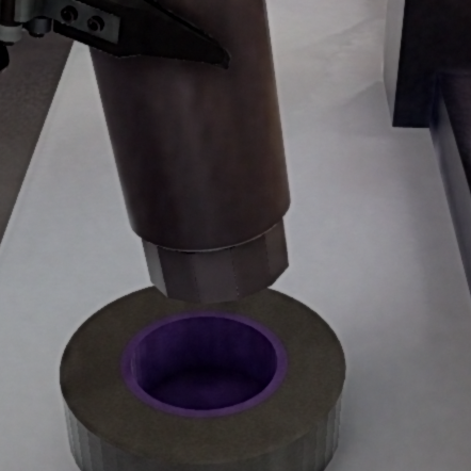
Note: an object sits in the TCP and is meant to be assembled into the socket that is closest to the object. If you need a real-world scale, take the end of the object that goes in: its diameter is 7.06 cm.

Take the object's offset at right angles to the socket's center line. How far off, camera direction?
12.8 mm too close to the camera.
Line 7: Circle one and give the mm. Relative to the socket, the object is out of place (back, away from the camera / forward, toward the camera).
Forward, toward the camera, 12.8 mm
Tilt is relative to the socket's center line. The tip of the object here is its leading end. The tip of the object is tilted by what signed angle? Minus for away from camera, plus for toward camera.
+4°
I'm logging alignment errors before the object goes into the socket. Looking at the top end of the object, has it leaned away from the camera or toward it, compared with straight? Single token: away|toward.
away
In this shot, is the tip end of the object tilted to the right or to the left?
It's tilted to the right.
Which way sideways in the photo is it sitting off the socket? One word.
right
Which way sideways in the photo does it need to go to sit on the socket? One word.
left
